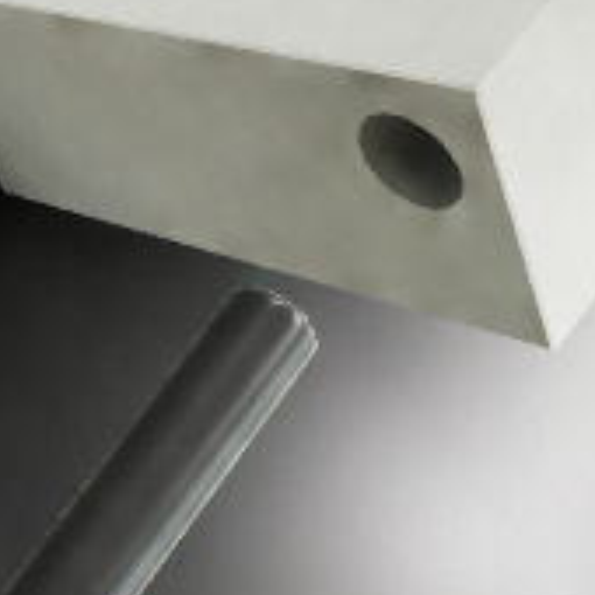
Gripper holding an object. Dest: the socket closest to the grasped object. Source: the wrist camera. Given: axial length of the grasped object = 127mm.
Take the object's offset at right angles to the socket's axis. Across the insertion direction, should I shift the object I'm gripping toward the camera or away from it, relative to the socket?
I should shift it away from the camera.

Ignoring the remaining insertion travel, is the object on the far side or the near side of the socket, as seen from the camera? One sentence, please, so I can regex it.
It is on the near side.
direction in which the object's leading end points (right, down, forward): [0.59, -0.70, 0.40]
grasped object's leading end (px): (279, 312)

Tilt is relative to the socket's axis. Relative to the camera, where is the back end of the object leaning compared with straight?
Away from the camera
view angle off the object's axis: 67°
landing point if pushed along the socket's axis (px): (429, 136)

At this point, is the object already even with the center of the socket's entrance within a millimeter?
no

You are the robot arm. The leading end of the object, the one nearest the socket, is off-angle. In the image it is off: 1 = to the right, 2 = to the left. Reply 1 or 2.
2

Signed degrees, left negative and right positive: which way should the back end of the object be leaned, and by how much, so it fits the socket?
-4°
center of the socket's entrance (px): (409, 162)
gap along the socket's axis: 29.4 mm
